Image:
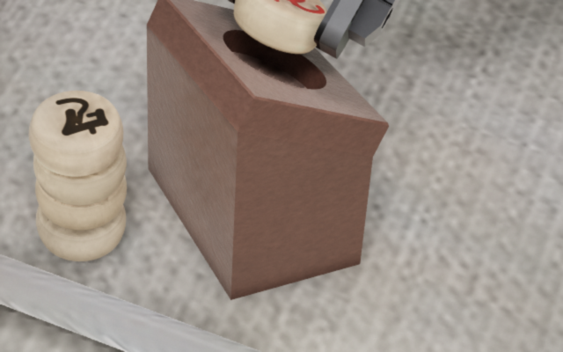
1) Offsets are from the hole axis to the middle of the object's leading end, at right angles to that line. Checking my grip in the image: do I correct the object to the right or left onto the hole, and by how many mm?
Right, 4 mm
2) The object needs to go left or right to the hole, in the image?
Right
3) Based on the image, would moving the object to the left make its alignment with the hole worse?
Yes
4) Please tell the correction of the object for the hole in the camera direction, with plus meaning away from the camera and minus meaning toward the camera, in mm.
-2 mm
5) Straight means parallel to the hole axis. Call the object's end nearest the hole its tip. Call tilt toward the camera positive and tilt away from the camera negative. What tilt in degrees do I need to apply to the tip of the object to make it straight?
+5°
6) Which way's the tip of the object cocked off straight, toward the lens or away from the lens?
Away
